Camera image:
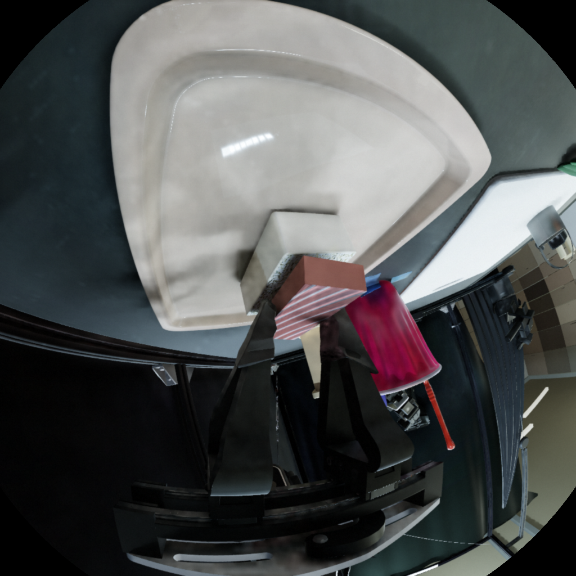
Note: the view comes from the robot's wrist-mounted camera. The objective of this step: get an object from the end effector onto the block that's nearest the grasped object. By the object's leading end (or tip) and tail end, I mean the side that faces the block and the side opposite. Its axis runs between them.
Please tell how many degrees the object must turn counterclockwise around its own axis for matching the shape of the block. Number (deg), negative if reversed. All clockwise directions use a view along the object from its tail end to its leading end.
-4
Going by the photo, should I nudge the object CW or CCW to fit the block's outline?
Nudge it 4° CW.
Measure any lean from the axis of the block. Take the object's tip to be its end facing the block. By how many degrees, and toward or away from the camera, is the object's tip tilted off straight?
5 degrees, away from the camera.
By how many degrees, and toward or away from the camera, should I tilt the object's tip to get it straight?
5 degrees, toward the camera.
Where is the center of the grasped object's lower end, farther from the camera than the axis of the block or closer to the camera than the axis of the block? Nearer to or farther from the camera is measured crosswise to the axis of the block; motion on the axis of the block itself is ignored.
Closer
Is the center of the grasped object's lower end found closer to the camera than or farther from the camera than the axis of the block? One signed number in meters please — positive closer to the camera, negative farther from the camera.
0.0077
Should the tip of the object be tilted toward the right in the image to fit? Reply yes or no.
no
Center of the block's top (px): (293, 291)
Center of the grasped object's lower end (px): (297, 300)
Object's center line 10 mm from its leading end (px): (298, 320)
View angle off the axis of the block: 71 deg
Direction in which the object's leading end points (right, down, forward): [-0.03, -0.91, 0.42]
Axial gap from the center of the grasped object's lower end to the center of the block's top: 0.0079 m
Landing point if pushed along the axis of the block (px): (292, 285)
